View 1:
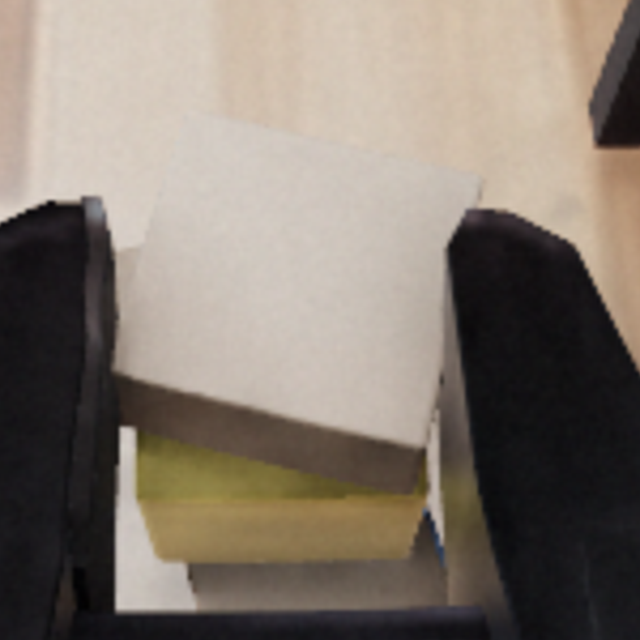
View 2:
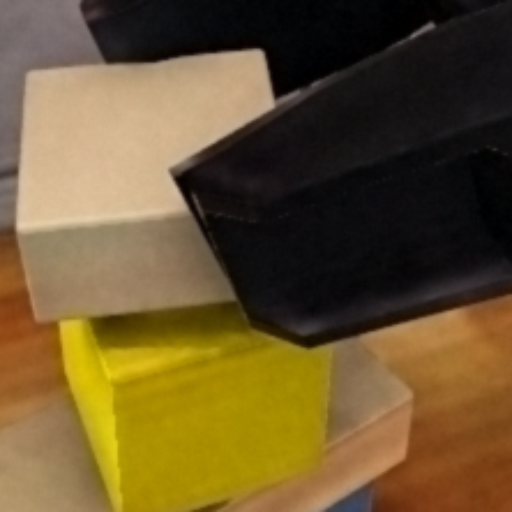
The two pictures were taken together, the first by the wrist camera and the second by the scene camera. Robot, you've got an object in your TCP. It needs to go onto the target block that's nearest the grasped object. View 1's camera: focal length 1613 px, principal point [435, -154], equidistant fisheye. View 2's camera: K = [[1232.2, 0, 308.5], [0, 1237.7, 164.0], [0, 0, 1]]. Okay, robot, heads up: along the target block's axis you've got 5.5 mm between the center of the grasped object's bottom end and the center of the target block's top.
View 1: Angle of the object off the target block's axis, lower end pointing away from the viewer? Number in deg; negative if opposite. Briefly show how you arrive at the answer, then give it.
Lower end at [295, 331]
10 mm back along its center line: [298, 288]
If it were straight, that would be at [296, 294]
The difference has a component of 5.6 px away from the viewer
At about 9.79 px/mm, that's 5.6 / 9.79 = 0.6 mm
Its back end leans asin(0.6 / 10) = 3° that way, so its lower end points toward the viewer
Answer: -3
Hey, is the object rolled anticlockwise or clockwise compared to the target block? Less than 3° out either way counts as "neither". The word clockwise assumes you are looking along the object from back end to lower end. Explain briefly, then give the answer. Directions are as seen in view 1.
Across its lower end, its midline runs from [152, 296] to [442, 365]
Matched to the target block, that would run from [146, 330] to [444, 330]
So it's rolled about 15° clockwise
Answer: Clockwise
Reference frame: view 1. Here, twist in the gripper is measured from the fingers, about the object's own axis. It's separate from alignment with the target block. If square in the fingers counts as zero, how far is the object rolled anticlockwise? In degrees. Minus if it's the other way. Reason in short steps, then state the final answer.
Across its lower end, its midline runs from [152, 296] to [442, 365]
Square in the fingers, that would run from [146, 329] to [444, 331]
So it's rolled about 14° clockwise
Answer: -14
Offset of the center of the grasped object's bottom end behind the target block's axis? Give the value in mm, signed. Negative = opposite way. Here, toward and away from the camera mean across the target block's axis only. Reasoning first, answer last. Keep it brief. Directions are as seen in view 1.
View 1: lower end at [295, 331], target block at [279, 371]
View 2: lower end at [162, 224], target block at [185, 263]
Let g be the gap along the axis, d the offset away from view 1's camera, and s the offset to the right in view 1
s ≈ 1.6 mm
In view 1 it looks 3.9 mm out along the axis: 0.33 g + 0.94 d - 0.01 s = 3.9
In view 2 it looks 4.7 mm out along the axis: 0.74 g - 0.18 d + 0.65 s = 4.7
Solving: g = 5.5 mm, d = 2.2 mm
Answer: 2.2
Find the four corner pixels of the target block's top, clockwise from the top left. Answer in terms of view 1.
[136, 247], [416, 245], [432, 497], [131, 501]
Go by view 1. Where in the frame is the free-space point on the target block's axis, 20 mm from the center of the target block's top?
[278, 297]
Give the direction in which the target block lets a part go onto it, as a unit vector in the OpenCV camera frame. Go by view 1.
[-0.08, 0.62, 0.78]
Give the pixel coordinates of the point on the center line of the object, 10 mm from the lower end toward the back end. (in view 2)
[154, 158]
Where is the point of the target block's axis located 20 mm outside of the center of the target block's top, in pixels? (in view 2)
[181, 130]
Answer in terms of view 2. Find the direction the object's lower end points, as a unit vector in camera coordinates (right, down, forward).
[0.02, 0.79, 0.62]
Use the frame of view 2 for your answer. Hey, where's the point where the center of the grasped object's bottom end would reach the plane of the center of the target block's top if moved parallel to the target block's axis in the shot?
[163, 258]
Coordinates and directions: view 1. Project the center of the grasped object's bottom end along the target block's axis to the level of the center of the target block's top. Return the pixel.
[295, 350]
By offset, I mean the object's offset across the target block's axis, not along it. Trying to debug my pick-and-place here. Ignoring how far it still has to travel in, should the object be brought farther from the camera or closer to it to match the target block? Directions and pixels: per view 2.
Closer
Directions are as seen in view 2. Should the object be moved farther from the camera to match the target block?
No
